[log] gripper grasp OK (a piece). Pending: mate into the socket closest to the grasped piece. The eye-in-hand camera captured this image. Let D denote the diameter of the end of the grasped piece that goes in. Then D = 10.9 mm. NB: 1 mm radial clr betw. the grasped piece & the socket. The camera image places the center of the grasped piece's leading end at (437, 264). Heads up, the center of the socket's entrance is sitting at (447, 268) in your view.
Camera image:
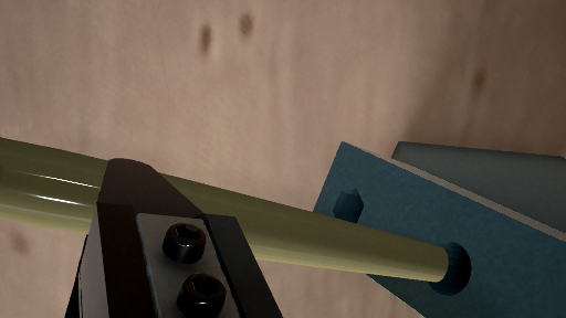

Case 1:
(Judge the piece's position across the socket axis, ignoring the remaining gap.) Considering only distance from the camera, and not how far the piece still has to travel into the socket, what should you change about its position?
Move it closer to the camera
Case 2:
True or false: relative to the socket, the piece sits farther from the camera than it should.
True
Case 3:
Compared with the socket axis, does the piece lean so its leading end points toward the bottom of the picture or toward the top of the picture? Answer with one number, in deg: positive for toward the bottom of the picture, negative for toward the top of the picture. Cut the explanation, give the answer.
+0.2
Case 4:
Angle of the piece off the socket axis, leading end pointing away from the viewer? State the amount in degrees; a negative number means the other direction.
-19.3
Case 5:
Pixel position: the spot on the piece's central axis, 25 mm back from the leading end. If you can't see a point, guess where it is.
(344, 245)
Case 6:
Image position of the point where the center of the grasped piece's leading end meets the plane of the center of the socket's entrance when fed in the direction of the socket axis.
(440, 264)
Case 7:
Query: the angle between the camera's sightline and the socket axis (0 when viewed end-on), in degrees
34.3°
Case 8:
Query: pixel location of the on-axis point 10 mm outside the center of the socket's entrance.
(421, 263)
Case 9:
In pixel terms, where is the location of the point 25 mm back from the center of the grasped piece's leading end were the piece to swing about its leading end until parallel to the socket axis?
(367, 250)
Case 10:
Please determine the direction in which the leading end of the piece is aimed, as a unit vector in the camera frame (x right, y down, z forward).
[0.92, 0.22, 0.31]
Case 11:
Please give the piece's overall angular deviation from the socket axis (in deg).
19.3°
